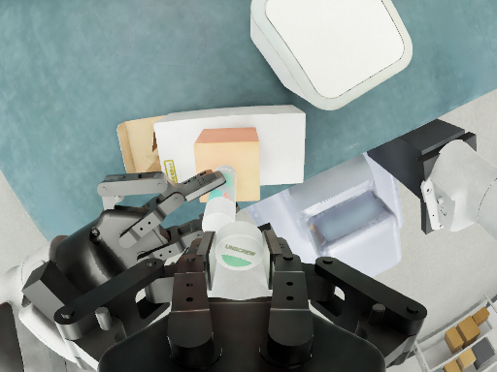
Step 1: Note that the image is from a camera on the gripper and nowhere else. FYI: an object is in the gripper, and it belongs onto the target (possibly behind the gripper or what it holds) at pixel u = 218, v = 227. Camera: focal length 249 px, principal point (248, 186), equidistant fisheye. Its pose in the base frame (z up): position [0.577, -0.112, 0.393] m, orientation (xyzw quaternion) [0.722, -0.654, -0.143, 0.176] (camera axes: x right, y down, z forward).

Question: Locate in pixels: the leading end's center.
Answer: (239, 240)

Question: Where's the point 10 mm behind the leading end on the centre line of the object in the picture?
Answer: (239, 250)

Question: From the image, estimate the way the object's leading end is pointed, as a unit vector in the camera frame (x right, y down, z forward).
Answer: [-0.04, -0.45, 0.89]

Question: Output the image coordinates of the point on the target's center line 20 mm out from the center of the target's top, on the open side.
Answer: (215, 244)

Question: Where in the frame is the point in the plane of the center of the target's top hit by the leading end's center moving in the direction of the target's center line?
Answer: (239, 224)

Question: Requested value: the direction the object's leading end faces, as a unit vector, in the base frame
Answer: [0.01, 0.01, -1.00]

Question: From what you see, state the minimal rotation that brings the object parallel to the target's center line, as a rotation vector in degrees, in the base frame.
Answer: [-1, 1, 0]

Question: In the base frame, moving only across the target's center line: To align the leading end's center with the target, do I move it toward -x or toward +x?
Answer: -x

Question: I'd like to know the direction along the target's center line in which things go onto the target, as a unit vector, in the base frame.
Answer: [0.00, 0.00, -1.00]

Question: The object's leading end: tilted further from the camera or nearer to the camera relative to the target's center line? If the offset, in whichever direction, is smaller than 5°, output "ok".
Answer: ok

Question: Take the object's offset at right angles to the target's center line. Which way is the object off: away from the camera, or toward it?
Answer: toward

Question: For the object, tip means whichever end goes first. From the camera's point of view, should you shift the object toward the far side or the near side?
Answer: The far side
